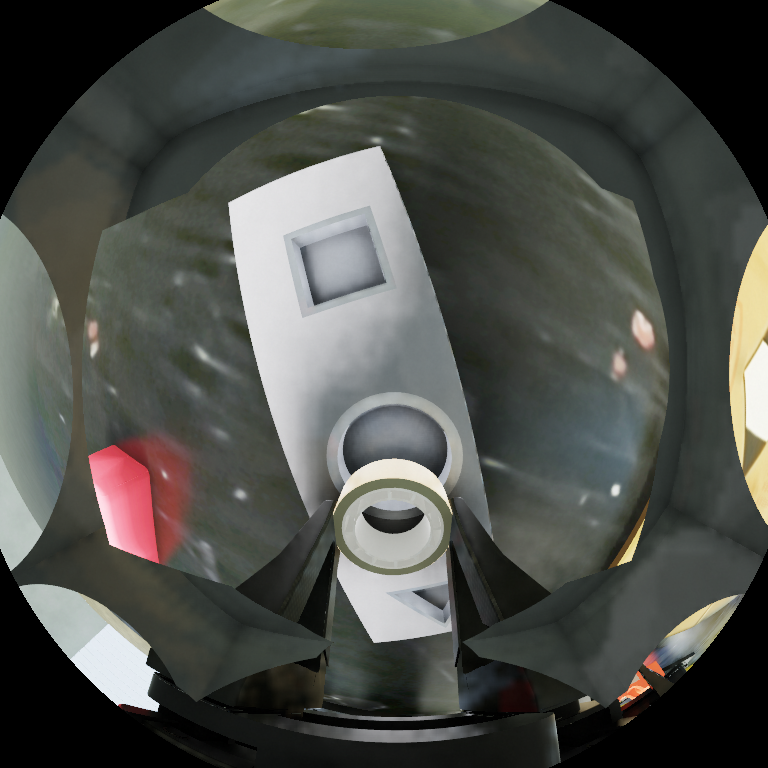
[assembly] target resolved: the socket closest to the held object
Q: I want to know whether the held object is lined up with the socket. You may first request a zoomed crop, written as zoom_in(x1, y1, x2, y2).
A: zoom_in(220, 320, 500, 600)
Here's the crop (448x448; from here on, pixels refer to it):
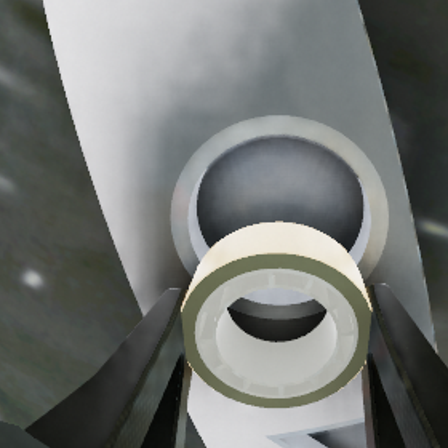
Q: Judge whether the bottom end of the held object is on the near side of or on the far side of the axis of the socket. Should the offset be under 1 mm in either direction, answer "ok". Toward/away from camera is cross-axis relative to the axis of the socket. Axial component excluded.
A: far side
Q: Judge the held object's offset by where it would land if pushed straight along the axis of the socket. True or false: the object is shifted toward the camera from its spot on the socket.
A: False
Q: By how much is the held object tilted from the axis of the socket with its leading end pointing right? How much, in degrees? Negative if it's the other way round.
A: -1
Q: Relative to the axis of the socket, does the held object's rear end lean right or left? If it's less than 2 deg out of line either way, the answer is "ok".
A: ok
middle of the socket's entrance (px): (278, 225)
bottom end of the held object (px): (277, 300)
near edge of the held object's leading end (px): (282, 221)
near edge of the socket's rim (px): (284, 134)
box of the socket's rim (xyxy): [188, 134, 370, 304]
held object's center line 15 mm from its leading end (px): (276, 334)
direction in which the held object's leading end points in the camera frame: [0.04, -0.09, 1.00]
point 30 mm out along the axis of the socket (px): (274, 284)
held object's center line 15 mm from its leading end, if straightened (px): (275, 333)
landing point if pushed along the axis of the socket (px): (277, 298)
